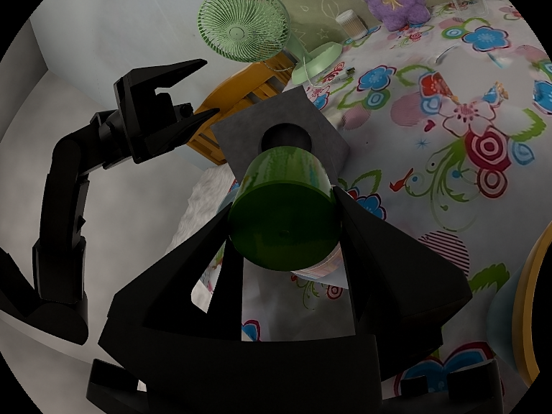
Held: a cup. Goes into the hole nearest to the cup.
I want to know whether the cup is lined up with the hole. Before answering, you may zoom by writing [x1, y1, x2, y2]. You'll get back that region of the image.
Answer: [180, 40, 380, 240]
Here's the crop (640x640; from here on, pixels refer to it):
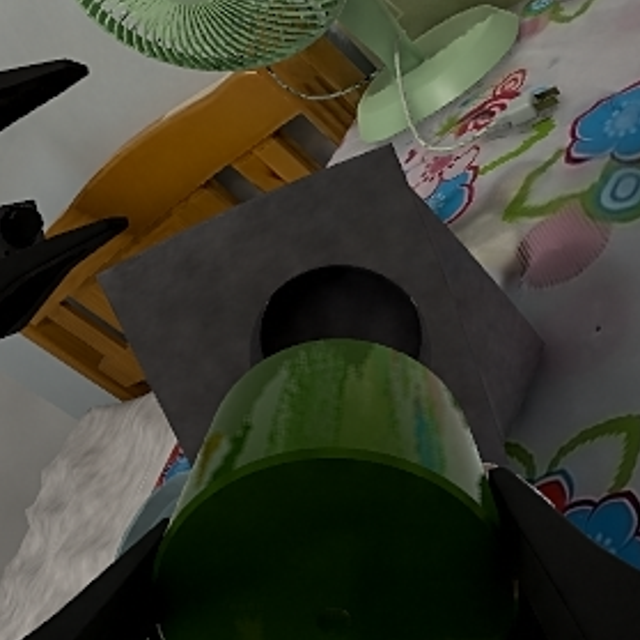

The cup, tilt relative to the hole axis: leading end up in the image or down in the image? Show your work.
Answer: Leading end at [340, 469]
30 mm back along its center line: [336, 557]
If it were straight, that would be at [338, 542]
The difference has a component of 16.1 px down in the image
At about 5.73 px/mm, that's 16.1 / 5.73 = 2.8 mm
Its back end leans asin(2.8 / 30) = 5° that way, so its leading end points up in the image
=> up

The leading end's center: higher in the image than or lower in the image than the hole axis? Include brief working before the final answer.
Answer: Leading end at [340, 469], hole at [340, 356]
Gap along the axis ≈ 71.3 mm
Pushed straight in, it lands at [341, 378]
Its miss has a component of 22.6 px down in the image
Scale that way ≈ 3.36 px/mm
Offset = 22.6 / 3.36 = 6.7 mm
=> lower

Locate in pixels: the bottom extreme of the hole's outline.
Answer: [339, 442]

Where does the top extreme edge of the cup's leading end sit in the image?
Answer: [342, 338]

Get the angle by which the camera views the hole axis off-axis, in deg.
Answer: 12
